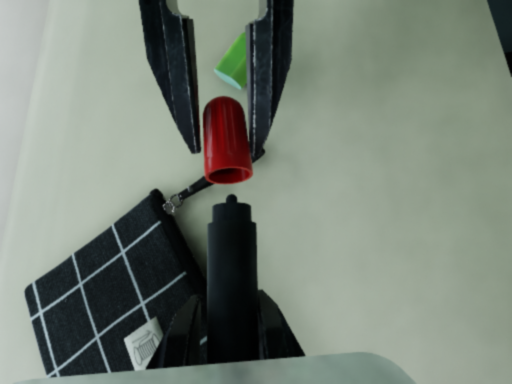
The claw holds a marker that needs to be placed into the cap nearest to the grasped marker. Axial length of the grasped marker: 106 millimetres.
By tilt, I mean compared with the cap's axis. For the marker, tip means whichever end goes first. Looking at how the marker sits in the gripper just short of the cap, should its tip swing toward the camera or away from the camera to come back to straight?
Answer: Its tip should swing 3° away from the camera.
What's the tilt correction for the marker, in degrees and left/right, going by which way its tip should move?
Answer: 4° left
